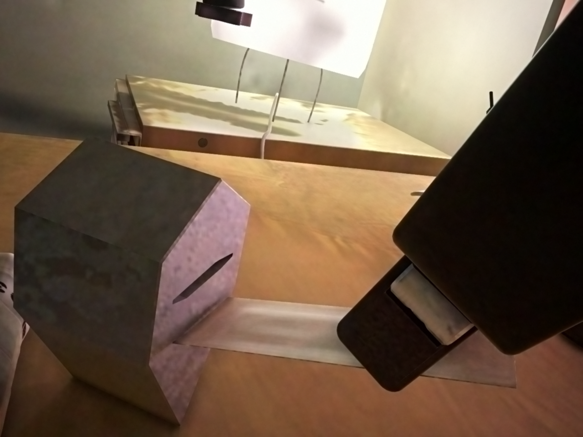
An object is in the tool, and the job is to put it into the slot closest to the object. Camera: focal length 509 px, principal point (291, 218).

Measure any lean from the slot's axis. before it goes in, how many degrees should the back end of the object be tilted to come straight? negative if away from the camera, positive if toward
-11.8°
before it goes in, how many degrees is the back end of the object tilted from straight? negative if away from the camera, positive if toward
+11.8°
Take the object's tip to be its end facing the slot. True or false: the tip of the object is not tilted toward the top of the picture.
True
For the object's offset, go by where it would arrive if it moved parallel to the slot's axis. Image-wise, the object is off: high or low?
Low
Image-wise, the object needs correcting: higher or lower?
Higher
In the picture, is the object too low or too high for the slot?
It's too low in the picture.
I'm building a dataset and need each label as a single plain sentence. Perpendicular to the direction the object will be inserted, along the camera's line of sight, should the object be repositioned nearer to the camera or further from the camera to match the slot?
It should be repositioned nearer to the camera.
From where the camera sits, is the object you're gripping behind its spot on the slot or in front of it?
Behind
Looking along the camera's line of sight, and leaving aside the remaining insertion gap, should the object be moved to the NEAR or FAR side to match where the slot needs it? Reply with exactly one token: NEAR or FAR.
NEAR
